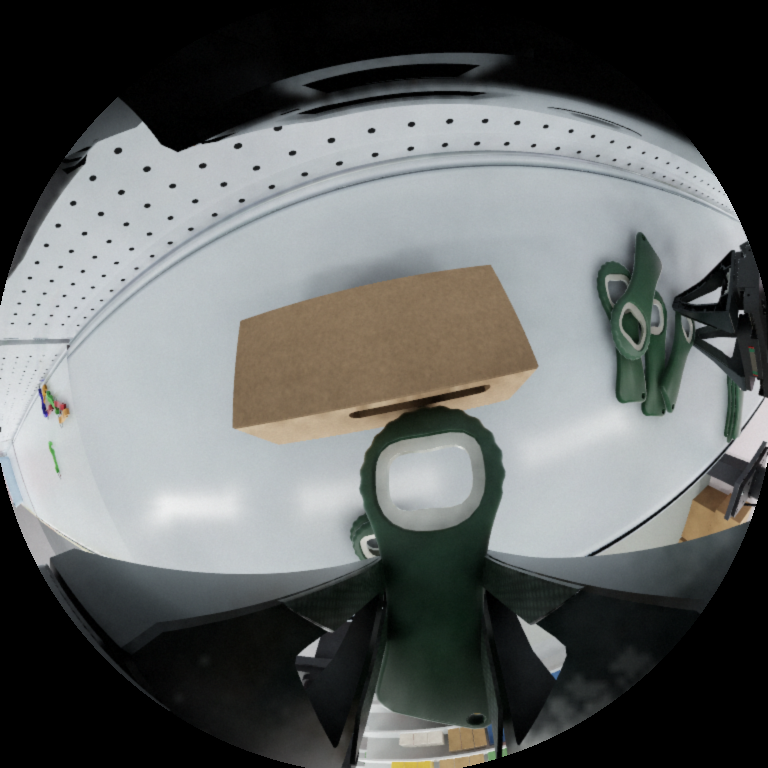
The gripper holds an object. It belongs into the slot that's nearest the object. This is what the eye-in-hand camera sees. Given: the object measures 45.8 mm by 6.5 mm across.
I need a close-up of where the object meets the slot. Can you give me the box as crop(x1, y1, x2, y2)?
crop(240, 358, 650, 768)
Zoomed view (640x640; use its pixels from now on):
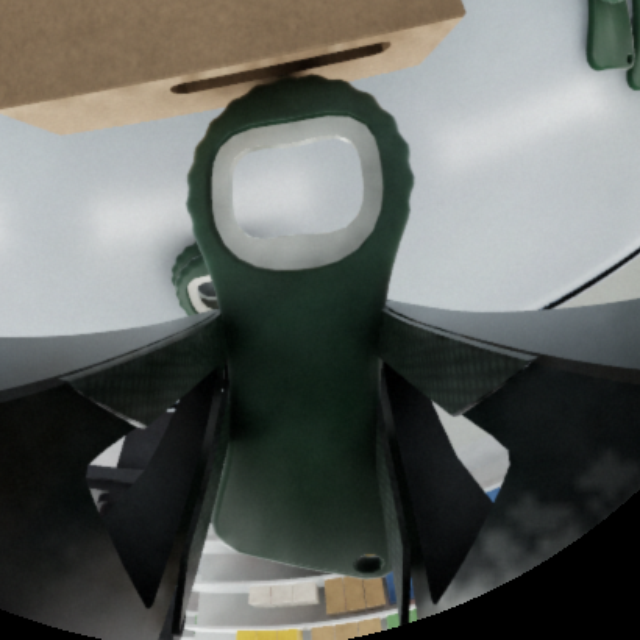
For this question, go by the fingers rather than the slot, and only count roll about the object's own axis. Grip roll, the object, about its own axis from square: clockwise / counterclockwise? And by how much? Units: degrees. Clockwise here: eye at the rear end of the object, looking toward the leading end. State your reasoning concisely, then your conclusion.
Across its leading end, its midline runs from [252, 85] to [318, 70]
Square in the fingers, that would run from [250, 81] to [319, 74]
So it's rolled about 14° counterclockwise
Answer: 14° counterclockwise
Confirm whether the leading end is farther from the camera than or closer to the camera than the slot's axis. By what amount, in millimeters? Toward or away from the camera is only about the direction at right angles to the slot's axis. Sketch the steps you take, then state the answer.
Leading end at [284, 78], slot at [282, 69]
Gap along the axis ≈ 0.6 mm
Pushed straight in, it lands at [284, 75]
Its miss has a component of 6.2 px farther from the camera
Scale that way ≈ 1.33 px/mm
Offset = 6.2 / 1.33 = 4.7 mm
Answer: 4.7 mm farther
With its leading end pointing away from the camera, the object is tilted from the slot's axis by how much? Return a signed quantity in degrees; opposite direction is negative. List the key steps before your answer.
If it were straight, the object would be seen about 75° from end-on
It's seen about 63° from end-on
Its rear end leans 75 - 63 = 12° closer to the camera, so its leading end points farther from the camera
Answer: 12
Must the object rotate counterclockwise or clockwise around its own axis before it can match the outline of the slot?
clockwise
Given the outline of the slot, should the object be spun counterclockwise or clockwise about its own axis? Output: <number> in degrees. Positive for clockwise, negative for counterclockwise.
15
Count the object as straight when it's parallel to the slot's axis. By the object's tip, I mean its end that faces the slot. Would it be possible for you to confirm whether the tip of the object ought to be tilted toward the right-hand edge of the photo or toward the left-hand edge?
It ought to be tilted toward the left-hand edge.
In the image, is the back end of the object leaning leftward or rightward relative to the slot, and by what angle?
Leftward, 5°
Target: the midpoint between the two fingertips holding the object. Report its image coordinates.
[296, 336]
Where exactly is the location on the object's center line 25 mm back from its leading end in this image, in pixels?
[296, 192]
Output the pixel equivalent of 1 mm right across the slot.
4.9
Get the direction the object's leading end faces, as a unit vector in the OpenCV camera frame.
[-0.03, -0.84, 0.55]
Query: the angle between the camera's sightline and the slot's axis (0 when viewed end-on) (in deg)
73
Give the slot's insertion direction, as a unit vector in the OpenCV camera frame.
[-0.16, -0.91, 0.38]
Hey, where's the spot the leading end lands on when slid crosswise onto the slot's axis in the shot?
[283, 72]
